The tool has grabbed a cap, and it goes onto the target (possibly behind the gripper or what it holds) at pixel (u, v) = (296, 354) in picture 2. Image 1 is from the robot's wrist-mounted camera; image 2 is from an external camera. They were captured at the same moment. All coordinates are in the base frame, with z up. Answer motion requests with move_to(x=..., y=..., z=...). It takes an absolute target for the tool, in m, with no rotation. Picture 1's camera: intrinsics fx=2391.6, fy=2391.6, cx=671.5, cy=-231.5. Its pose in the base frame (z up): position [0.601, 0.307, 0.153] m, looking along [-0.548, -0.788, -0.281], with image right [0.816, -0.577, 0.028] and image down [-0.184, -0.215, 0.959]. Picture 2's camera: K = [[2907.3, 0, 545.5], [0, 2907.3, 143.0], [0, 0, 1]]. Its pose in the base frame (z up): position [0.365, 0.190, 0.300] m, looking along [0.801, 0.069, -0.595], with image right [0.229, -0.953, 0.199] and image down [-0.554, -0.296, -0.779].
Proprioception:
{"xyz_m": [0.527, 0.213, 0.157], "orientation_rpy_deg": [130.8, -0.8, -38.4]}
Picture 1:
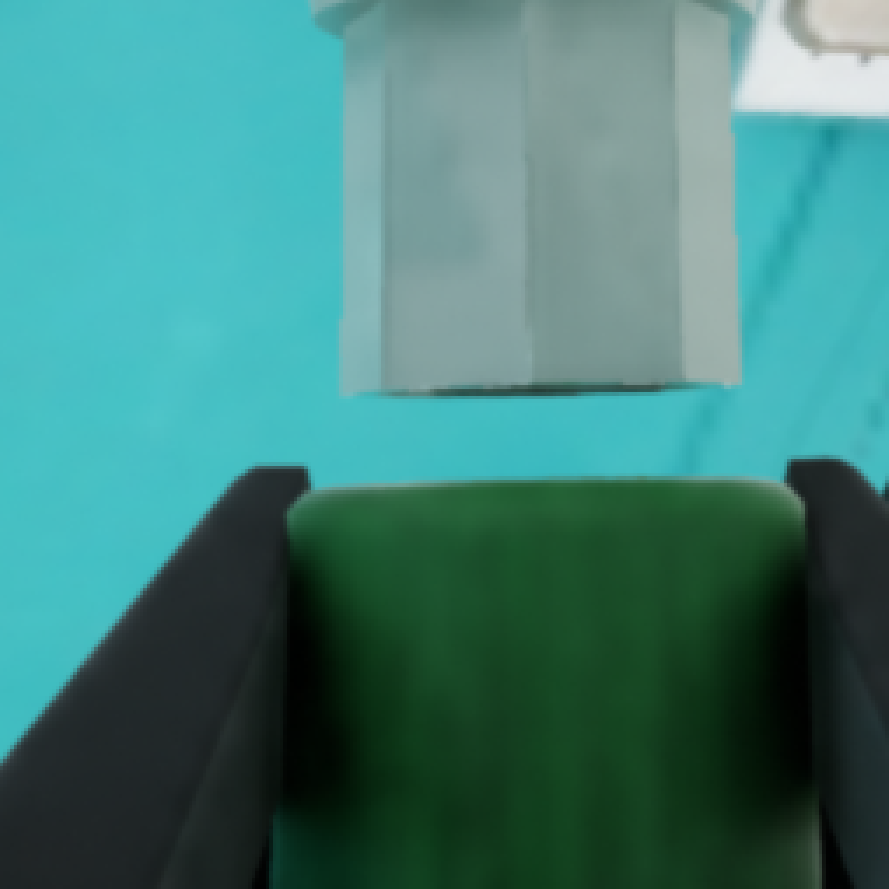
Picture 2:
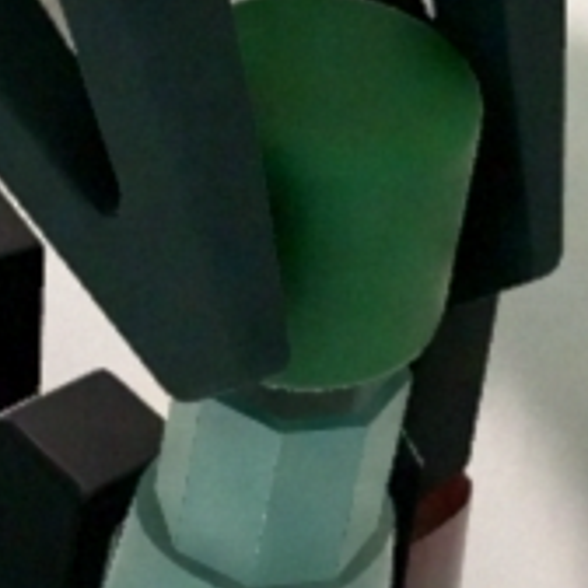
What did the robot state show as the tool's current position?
[0.527, 0.213, 0.157]
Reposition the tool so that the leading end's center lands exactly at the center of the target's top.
move_to(x=0.526, y=0.212, z=0.153)
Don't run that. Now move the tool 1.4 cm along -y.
move_to(x=0.527, y=0.199, z=0.157)
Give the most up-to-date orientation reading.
[130.8, -0.8, -38.4]
